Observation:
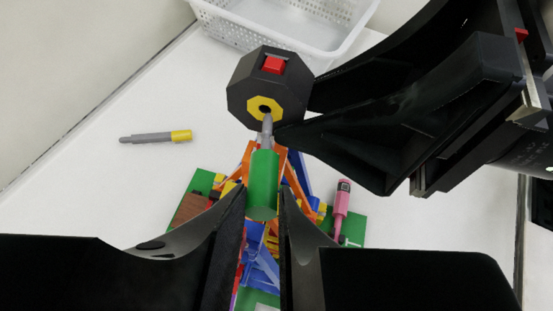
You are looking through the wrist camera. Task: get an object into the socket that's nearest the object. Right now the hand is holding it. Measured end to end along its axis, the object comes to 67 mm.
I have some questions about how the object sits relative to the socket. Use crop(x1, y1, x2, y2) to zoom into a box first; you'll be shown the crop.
crop(200, 60, 300, 160)
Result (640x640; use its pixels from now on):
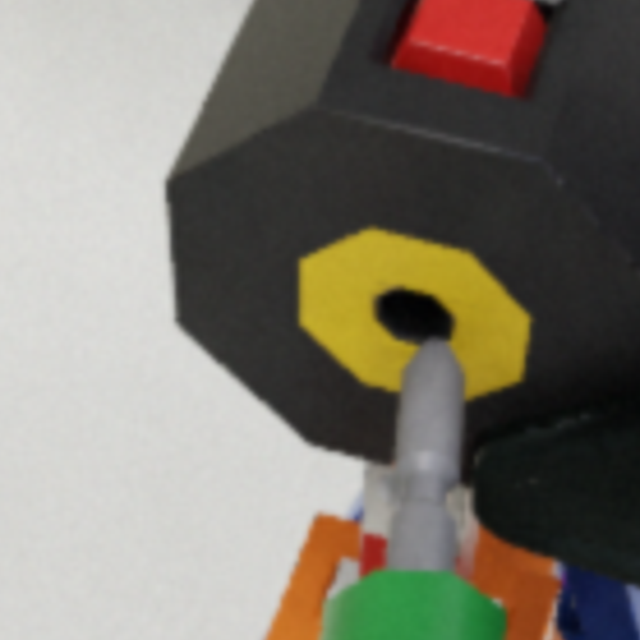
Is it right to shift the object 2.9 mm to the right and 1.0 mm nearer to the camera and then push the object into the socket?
No. That move goes the wrong way. Tilt the object's tail end 10 degrees to the left and 8 degrees further from the camera, pivoting on its leading end. Move the object 2.9 mm to the left and 1.0 mm nearer to the camera. Then push it straight in.
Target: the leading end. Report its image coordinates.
(436, 347)
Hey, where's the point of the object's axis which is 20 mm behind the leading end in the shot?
(424, 506)
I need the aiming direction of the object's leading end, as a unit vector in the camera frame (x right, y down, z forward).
[0.04, -0.78, 0.62]
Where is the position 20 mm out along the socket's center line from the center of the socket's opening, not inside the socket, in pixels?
(354, 485)
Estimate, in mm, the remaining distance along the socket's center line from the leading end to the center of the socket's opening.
1.4 mm
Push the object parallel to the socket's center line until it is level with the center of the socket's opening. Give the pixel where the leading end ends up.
(439, 337)
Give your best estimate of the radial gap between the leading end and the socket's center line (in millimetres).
3.0 mm
